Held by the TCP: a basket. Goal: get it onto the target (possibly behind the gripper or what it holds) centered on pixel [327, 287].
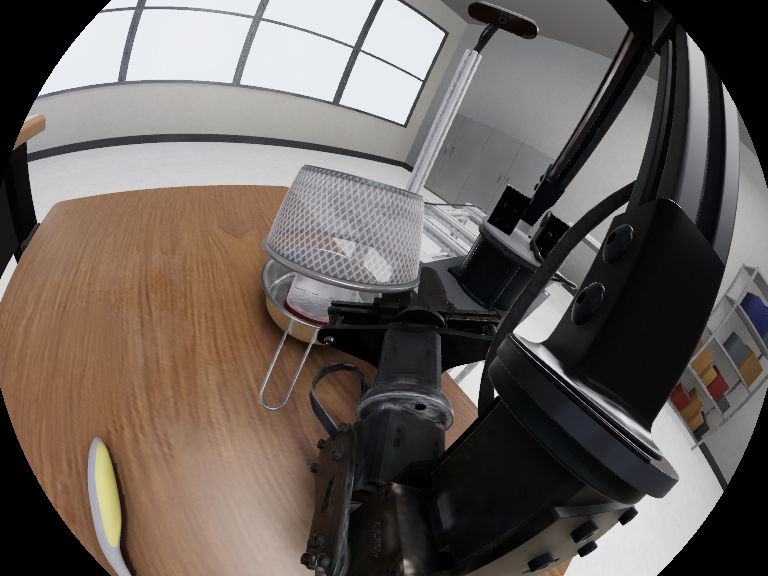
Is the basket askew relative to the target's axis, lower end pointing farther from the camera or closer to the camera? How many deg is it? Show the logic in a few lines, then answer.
If it were straight, the basket would be seen about 59° from end-on
It's seen about 74° from end-on
Its tail end leans 74 - 59 = 15° farther from the camera, so its lower end points closer to the camera
Answer: closer, 15 degrees
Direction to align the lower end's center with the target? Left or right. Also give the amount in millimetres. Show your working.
Lower end at (342, 257), target at (327, 287)
Gap along the axis ≈ 32.2 mm
Pushed straight on, it lands at (331, 292)
Its miss has a component of 5.5 px right
Scale that way ≈ 1.3 px/mm
Offset = 5.5 / 1.3 = 4.2 mm
Answer: left, 4.2 mm
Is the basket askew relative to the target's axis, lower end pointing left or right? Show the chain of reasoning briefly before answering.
Lower end at (342, 257)
50 mm back along its center line: (362, 187)
If it were straight, that would be at (366, 192)
The difference has a component of 5.7 px left
At about 1.58 px/mm, that's 5.7 / 1.58 = 3.6 mm
Its tail end leans asin(3.6 / 50) = 4° that way, so its lower end points right
Answer: right
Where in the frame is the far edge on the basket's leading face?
(348, 241)
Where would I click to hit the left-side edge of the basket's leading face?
(266, 239)
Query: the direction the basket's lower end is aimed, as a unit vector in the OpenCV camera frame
[-0.28, 0.90, 0.34]
